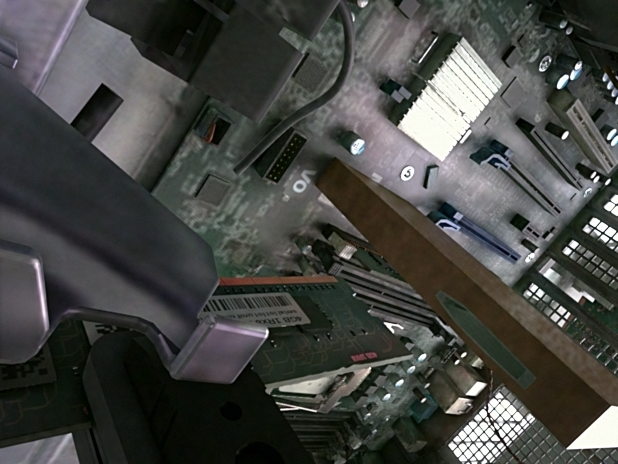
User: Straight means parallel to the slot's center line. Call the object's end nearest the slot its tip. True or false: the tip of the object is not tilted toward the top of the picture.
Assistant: False
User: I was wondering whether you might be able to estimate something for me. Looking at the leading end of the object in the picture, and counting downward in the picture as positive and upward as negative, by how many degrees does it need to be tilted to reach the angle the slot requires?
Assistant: +14°
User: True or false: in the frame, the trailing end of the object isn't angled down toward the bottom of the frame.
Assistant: False
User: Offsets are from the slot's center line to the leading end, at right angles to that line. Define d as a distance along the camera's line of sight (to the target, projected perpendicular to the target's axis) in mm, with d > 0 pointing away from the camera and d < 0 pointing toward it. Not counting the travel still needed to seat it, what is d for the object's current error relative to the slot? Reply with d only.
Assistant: 12.1
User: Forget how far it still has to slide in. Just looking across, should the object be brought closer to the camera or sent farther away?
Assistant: closer
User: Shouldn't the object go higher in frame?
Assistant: Yes
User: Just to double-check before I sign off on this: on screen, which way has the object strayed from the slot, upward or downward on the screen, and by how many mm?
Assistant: Downward, 3.5 mm
